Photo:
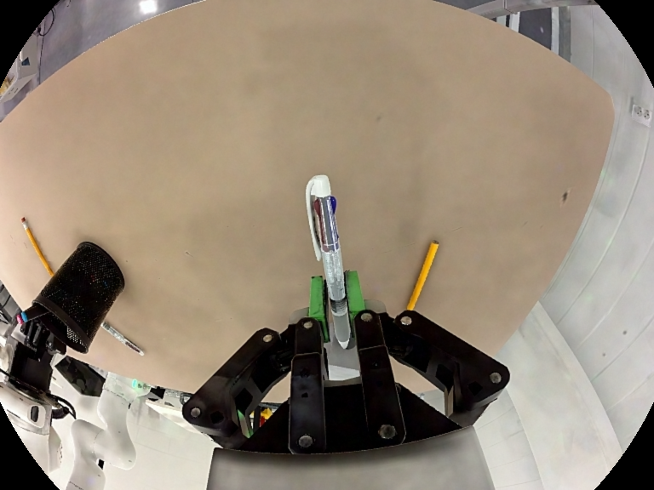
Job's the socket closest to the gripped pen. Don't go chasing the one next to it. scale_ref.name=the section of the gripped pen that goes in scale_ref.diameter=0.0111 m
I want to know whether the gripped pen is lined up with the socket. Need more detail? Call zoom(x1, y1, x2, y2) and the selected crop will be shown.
zoom(300, 300, 400, 400)
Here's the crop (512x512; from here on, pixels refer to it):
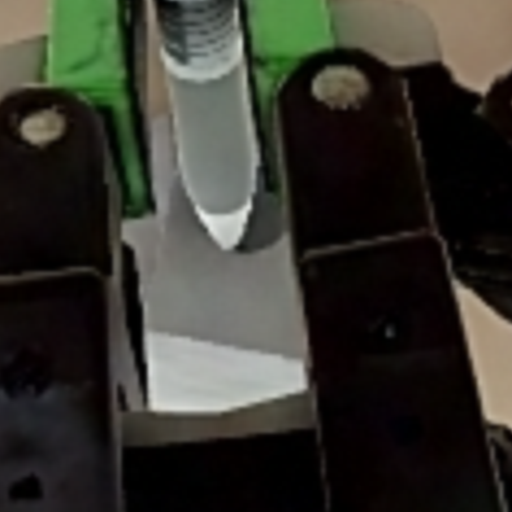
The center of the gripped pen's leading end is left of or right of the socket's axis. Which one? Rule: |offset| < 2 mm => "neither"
neither
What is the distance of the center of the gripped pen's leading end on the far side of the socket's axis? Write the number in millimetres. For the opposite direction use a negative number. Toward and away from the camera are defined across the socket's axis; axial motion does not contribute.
-7.4
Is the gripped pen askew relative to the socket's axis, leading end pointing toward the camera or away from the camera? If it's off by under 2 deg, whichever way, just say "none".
toward
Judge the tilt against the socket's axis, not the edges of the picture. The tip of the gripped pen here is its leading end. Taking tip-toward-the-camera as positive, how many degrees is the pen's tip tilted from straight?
8 degrees
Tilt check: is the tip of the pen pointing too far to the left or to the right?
right
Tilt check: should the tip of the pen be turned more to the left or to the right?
left
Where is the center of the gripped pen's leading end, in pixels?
(228, 240)
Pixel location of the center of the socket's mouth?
(245, 207)
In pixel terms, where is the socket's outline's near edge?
(230, 250)
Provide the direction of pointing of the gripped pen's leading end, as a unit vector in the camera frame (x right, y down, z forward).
[0.12, 0.80, 0.59]
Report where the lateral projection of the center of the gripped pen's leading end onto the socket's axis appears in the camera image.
(247, 202)
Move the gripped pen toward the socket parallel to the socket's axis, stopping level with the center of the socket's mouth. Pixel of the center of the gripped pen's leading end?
(226, 245)
